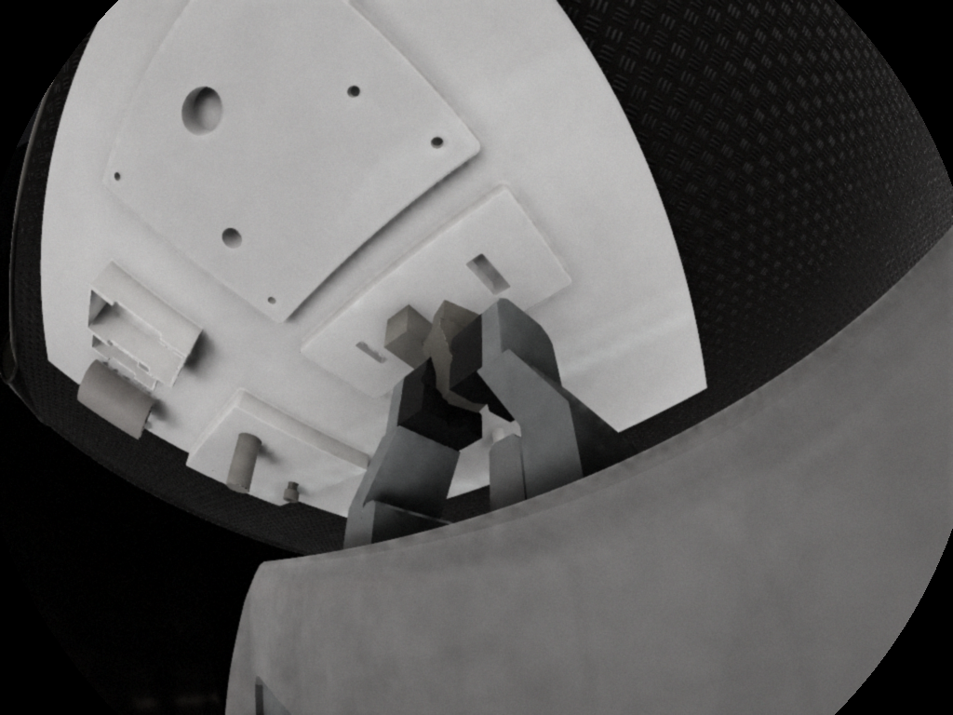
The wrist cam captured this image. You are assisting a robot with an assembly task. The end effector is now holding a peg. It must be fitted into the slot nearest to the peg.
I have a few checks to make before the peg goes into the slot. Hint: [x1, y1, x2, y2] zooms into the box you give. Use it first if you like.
[340, 140, 600, 400]
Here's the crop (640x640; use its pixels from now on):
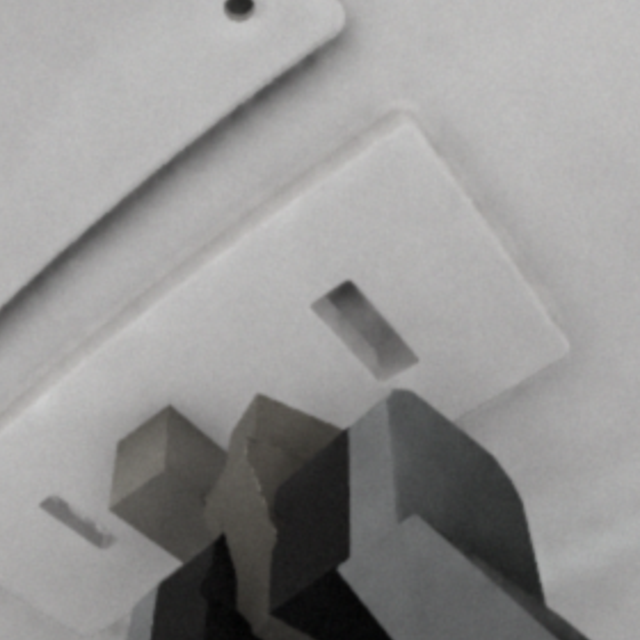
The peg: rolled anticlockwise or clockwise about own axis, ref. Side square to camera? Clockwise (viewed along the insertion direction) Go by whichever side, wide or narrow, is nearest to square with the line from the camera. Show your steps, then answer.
Across its leading end, its midline runs from (243, 414) to (387, 475)
Square to the camera, that would run from (235, 446) to (400, 445)
So it's rolled about 30° clockwise
=> clockwise
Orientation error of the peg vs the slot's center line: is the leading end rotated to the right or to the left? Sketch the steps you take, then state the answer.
Leading end at (317, 445)
10 mm back along its center line: (318, 509)
If it were straight, that would be at (324, 509)
The difference has a component of 6.7 px to the left
At about 9.71 px/mm, that's 6.7 / 9.71 = 0.7 mm
Its tail end leans asin(0.7 / 10) = 4° that way, so its leading end points to the right
=> right
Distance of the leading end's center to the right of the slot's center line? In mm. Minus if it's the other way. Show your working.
Leading end at (317, 445), slot at (366, 334)
Gap along the axis ≈ 37.9 mm
Pushed straight in, it lands at (298, 275)
Its miss has a component of 57.1 px to the left
Scale that way ≈ 6.69 px/mm
Offset = 57.1 / 6.69 = 8.5 mm
=> -8.5
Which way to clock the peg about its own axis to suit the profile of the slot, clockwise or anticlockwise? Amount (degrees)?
clockwise, 24 degrees
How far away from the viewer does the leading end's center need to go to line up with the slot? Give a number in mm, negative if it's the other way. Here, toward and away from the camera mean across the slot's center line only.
12.5
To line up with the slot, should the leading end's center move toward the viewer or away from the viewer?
away
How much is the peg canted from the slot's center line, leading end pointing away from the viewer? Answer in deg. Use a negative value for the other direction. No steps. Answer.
1
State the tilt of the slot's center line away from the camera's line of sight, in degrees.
35 degrees
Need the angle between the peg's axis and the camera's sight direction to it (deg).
41 degrees
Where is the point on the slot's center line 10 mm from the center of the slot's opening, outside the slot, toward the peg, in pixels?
(374, 373)
